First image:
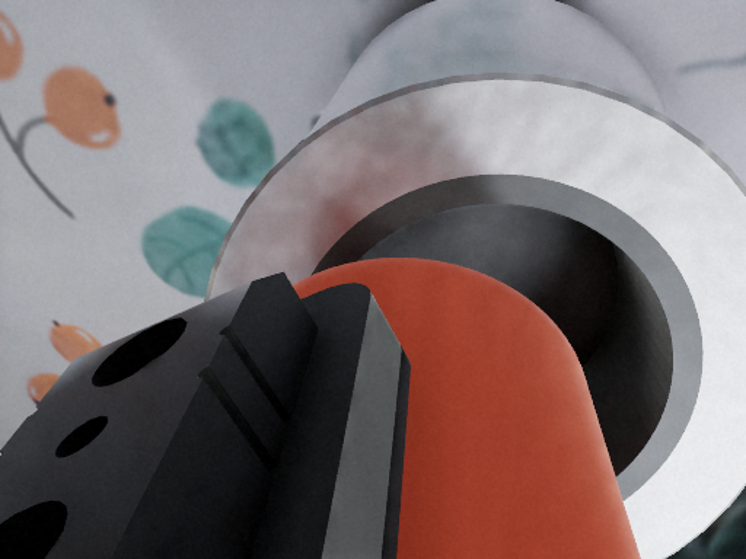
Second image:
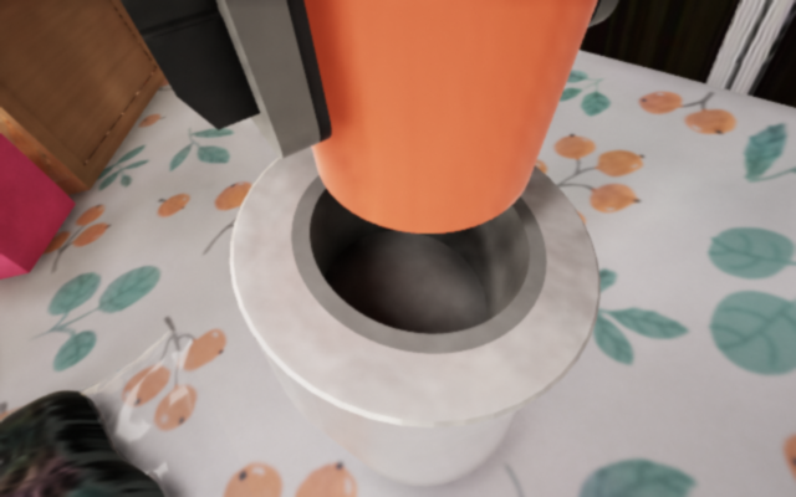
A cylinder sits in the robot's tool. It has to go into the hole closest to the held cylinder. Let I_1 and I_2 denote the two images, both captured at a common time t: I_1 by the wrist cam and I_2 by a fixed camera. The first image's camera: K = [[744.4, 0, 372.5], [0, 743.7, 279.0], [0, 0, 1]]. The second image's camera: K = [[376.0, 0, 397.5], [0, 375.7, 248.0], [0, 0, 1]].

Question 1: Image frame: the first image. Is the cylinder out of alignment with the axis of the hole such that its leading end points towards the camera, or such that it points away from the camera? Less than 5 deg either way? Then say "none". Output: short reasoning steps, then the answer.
If it were straight, the cylinder would be seen about 31° from end-on
It's seen about 38° from end-on
Its tail end leans 38 - 31 = 7° away from the camera, so its leading end points towards the camera
Answer: Towards

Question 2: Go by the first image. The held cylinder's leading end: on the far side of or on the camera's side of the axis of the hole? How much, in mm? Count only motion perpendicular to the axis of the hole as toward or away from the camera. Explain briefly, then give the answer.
The first image: leading end at (398, 418), hole at (487, 376)
The second image: leading end at (421, 151), hole at (421, 229)
Let g be the gap along the axis, d the offset away from the first image's camera, and s the offset to the right in the first image
s ≈ -11.4 mm
In the first image it looks 3.8 mm out along the axis: 0.46 g + 0.88 d + 0.11 s = 3.8
In the second image it looks 15.9 mm out along the axis: 0.63 g - 0.3 d - 0.72 s = 15.9
Solving: g = 12.0 mm, d = -0.5 mm
Answer: Camera's side, 0.5 mm

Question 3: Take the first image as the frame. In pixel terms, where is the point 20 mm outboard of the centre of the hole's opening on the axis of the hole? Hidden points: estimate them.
(498, 461)

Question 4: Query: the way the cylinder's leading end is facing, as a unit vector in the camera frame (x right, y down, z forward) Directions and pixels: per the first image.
[0.08, -0.45, 0.89]

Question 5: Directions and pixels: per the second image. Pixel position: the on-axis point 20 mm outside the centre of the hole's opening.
(438, 160)

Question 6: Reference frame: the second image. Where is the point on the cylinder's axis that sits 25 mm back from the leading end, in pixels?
(427, 27)

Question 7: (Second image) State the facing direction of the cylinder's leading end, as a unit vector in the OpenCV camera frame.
[0.02, 0.55, 0.83]

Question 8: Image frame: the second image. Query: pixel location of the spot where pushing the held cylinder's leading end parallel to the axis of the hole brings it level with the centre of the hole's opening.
(414, 191)

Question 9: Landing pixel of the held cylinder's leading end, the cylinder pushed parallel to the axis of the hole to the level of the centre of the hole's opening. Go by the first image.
(403, 372)

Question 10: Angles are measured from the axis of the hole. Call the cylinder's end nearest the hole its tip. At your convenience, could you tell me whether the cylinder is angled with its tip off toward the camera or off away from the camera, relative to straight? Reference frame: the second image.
Away

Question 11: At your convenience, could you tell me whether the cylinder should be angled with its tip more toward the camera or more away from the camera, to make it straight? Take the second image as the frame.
Toward
